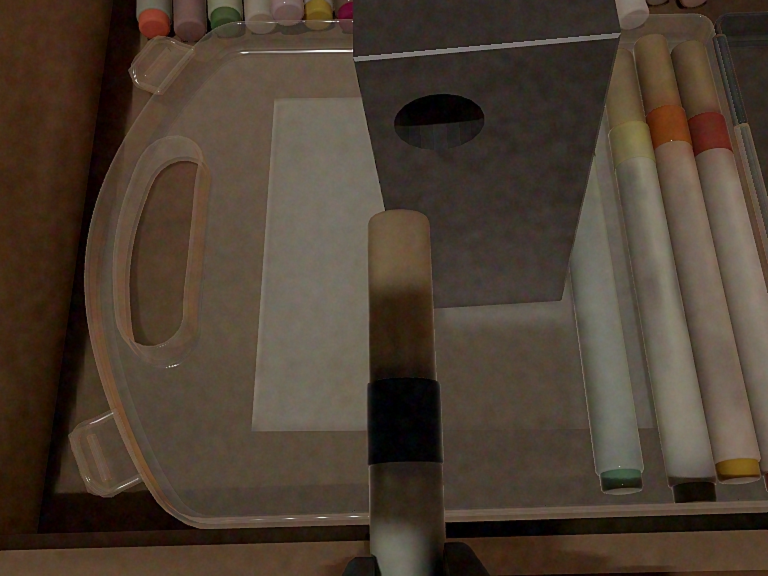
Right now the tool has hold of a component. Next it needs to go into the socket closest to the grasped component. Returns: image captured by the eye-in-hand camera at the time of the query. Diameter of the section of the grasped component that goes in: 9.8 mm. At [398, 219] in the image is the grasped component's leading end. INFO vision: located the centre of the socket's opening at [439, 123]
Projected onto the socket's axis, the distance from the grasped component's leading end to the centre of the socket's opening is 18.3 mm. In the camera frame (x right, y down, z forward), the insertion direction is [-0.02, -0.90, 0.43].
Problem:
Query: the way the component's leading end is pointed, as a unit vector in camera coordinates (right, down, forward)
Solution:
[-0.02, -0.95, 0.31]
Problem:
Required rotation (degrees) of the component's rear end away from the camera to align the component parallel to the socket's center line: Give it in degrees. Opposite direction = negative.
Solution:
-7
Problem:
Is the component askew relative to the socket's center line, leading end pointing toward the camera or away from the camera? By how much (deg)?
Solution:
Toward, 7 deg
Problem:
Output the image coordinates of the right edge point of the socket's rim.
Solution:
[484, 120]
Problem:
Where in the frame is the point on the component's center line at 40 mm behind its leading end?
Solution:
[406, 479]
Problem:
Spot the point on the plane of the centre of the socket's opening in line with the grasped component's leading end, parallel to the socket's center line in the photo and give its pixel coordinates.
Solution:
[395, 124]
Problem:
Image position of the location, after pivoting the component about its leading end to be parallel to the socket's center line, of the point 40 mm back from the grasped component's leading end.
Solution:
[406, 473]
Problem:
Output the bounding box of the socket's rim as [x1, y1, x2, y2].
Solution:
[393, 93, 484, 150]
